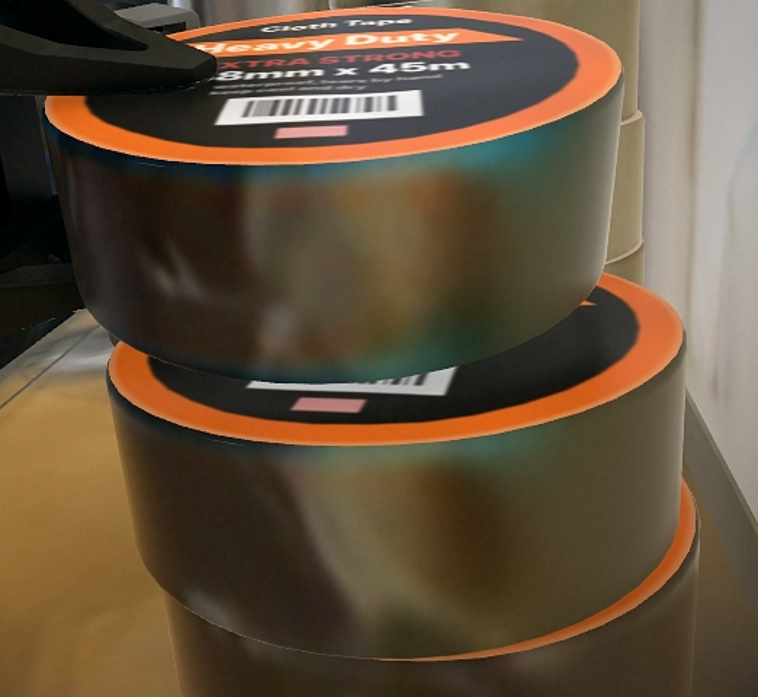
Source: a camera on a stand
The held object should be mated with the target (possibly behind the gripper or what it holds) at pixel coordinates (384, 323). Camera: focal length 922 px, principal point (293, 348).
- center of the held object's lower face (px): (335, 244)
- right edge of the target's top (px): (669, 300)
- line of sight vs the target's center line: 72°
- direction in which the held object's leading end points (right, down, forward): [0.08, 0.86, 0.51]
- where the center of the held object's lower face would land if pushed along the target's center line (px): (340, 300)
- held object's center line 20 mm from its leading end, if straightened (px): (329, 166)
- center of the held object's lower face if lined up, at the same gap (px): (380, 262)

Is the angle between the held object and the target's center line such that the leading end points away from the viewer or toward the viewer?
away

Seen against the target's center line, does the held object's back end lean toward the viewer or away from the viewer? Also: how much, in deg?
toward, 11°

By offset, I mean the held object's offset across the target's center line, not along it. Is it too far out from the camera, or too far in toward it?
Too far out from the camera, 21.4 mm.

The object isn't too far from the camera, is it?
Yes, it is.

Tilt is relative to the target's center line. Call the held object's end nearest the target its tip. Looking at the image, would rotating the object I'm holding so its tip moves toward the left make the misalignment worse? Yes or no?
Yes

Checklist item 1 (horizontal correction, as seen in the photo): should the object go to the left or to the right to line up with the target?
Right

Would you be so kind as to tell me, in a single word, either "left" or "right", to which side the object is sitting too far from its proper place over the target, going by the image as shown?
left
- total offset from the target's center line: 0.0239 m
